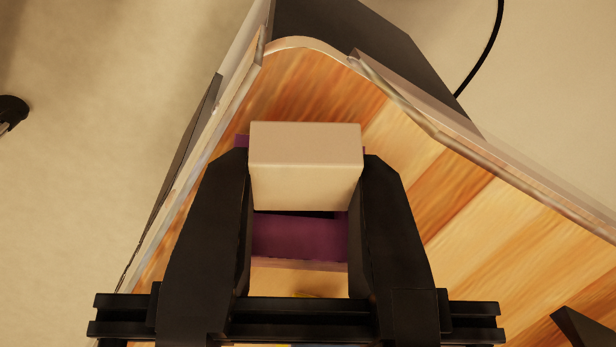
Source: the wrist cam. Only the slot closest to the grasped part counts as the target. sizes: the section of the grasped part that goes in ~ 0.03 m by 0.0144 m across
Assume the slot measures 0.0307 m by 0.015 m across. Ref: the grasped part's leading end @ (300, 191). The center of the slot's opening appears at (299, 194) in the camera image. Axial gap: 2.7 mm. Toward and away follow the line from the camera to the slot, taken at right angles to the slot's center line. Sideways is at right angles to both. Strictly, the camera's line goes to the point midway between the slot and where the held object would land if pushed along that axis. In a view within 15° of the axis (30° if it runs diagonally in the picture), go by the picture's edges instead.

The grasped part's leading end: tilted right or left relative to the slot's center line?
Right
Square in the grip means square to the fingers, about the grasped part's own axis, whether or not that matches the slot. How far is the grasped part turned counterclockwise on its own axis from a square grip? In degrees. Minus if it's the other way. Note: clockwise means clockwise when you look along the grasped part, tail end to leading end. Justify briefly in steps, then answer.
Across its leading end, its midline runs from (254, 191) to (346, 192)
Square in the fingers, that would run from (254, 190) to (346, 193)
So it's rolled about 1° counterclockwise
Answer: 1
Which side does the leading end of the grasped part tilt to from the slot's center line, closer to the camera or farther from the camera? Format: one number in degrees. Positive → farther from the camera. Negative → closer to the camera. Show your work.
If it were straight, the grasped part would be seen about 19° from end-on
It's seen about 24° from end-on
Its tail end leans 24 - 19 = 5° farther from the camera, so its leading end points closer to the camera
Answer: -5
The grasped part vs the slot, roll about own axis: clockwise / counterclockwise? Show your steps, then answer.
Across its leading end, its midline runs from (254, 191) to (346, 192)
Matched to the slot, that would run from (254, 188) to (346, 194)
So it's rolled about 3° counterclockwise
Answer: Counterclockwise
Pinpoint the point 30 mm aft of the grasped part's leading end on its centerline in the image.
(306, 144)
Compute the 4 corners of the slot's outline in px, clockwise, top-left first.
(255, 169), (345, 177), (344, 220), (251, 212)
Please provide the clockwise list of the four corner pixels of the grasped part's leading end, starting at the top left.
(255, 171), (345, 172), (347, 212), (253, 211)
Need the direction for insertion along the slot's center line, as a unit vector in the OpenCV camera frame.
[-0.14, 0.34, 0.93]
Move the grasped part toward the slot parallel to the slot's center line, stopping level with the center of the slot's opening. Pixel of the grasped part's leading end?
(299, 194)
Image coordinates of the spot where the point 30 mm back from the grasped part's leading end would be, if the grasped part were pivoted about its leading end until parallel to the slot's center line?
(314, 156)
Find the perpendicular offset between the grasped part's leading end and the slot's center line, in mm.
0.2 mm
